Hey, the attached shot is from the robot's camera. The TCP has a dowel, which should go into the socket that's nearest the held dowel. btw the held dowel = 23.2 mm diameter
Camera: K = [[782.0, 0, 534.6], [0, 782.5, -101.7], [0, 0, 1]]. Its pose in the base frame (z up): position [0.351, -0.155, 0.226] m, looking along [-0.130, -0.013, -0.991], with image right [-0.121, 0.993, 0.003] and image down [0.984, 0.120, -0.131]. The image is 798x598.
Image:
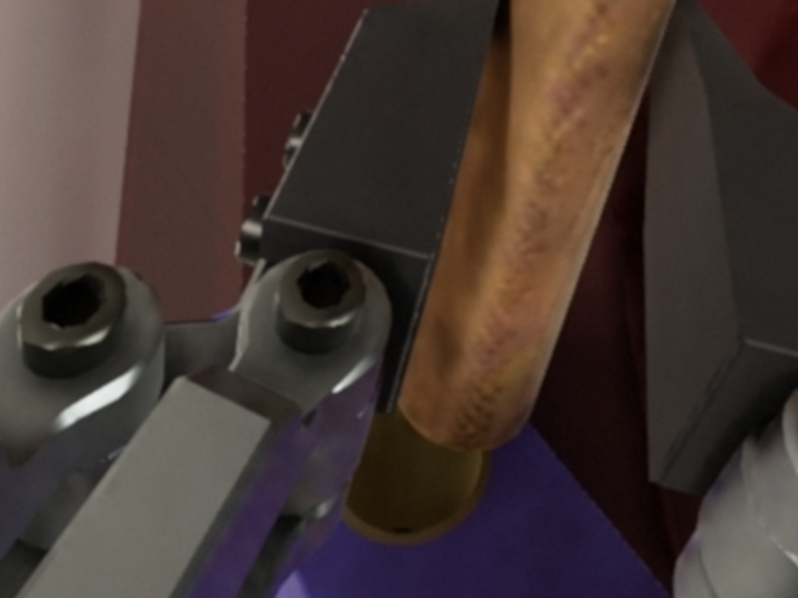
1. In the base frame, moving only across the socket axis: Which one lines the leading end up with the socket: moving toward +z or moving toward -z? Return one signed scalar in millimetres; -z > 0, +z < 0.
1
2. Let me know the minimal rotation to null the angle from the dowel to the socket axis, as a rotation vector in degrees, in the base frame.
[3, -1, 8]
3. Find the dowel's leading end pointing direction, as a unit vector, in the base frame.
[0.90, -0.15, -0.42]
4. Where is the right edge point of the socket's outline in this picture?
(481, 459)
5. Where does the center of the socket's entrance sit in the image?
(408, 455)
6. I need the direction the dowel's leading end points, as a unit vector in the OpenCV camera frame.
[-0.26, 0.92, 0.30]
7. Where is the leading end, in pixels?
(463, 383)
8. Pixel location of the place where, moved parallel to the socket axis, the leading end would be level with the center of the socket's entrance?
(454, 465)
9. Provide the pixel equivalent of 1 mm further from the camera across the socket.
5.7
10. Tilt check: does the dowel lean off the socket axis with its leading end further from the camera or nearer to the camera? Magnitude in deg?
1.5 deg further
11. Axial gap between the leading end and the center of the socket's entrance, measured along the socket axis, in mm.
18 mm
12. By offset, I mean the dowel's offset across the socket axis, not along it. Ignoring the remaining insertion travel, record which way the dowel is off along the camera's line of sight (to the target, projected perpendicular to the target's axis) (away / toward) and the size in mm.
Toward, 1 mm
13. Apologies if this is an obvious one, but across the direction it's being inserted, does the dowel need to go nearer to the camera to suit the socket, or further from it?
further
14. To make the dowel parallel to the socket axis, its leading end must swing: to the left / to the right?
Right
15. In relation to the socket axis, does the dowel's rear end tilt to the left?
No
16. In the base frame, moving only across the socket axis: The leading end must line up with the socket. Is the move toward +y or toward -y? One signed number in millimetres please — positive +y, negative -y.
-8
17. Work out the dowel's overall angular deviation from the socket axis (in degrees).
8.5
